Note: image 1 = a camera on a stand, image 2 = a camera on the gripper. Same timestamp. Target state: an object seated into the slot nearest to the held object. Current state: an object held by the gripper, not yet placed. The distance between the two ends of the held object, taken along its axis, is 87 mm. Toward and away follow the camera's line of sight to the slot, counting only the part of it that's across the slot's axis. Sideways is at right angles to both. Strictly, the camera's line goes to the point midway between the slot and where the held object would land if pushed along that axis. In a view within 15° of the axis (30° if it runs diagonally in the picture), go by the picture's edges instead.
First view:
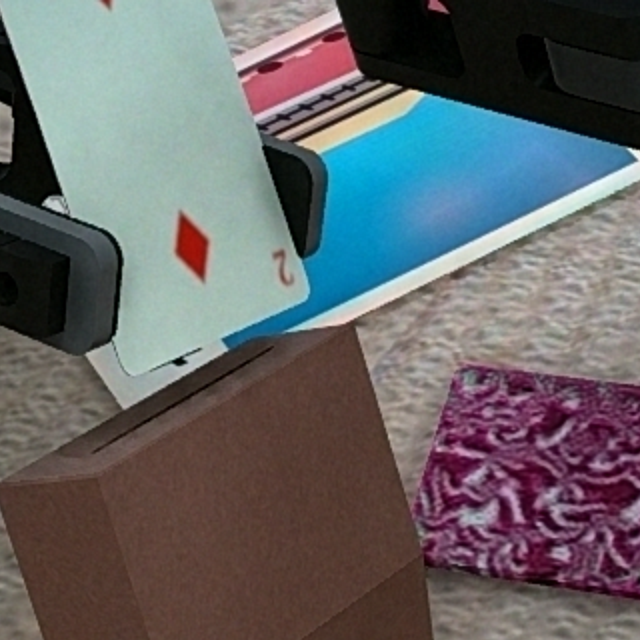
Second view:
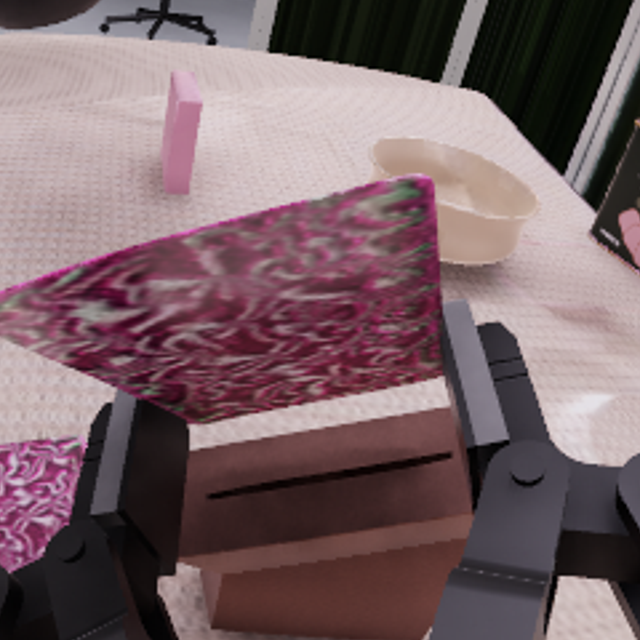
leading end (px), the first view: (223, 337)
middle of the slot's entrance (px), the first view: (185, 398)
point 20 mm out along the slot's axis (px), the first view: (153, 297)
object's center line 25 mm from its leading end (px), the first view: (177, 207)
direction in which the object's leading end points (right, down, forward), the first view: [0.33, 0.94, 0.11]
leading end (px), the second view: (317, 401)
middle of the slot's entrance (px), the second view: (327, 476)
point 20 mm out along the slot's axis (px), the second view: (314, 456)
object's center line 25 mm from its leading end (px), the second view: (292, 375)
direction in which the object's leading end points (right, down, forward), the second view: [0.18, 0.16, 0.97]
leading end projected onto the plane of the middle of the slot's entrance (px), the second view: (324, 415)
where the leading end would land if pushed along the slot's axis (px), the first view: (240, 393)
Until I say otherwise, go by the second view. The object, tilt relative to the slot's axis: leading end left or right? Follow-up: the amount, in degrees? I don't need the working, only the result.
5.5 degrees right
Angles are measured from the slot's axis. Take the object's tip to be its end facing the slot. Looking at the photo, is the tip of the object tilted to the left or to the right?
To the right.
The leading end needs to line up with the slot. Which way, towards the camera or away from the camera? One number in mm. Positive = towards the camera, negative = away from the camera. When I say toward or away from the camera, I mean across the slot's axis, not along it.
13.4
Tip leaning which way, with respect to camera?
Away from the camera.
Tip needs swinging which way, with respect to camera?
Toward the camera.
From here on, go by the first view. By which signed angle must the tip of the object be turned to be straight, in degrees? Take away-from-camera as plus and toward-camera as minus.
+6.8°
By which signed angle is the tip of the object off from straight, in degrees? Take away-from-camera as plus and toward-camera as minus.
-6.8°
